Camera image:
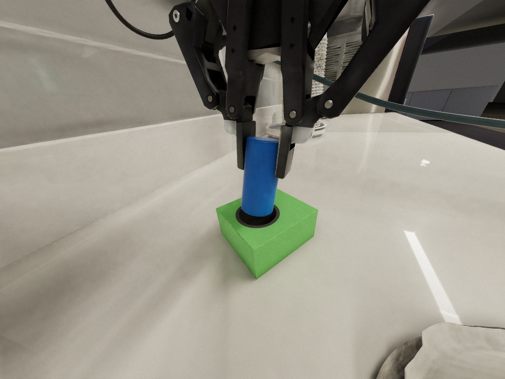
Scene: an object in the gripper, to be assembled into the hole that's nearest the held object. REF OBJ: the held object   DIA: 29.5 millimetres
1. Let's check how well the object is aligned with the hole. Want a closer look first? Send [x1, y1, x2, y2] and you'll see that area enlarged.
[190, 120, 350, 280]
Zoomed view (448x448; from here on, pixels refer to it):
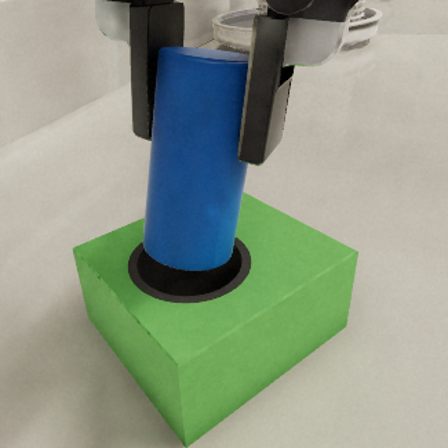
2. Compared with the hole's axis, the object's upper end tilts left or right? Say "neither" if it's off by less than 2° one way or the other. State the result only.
Right
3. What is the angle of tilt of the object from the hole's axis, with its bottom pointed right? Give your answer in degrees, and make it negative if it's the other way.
-10
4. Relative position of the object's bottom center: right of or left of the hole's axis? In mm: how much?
0.3 mm left
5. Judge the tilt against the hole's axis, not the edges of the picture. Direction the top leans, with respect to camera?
Away from the camera.
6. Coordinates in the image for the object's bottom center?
[187, 246]
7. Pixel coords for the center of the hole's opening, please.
[189, 259]
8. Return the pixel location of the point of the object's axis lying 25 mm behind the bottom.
[196, 176]
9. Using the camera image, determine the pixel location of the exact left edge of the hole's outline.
[137, 263]
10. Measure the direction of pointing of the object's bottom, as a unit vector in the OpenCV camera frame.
[-0.10, 0.91, 0.40]
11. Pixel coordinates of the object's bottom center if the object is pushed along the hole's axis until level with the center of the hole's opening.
[188, 259]
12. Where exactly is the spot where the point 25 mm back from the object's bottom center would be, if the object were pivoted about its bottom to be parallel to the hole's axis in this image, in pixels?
[182, 179]
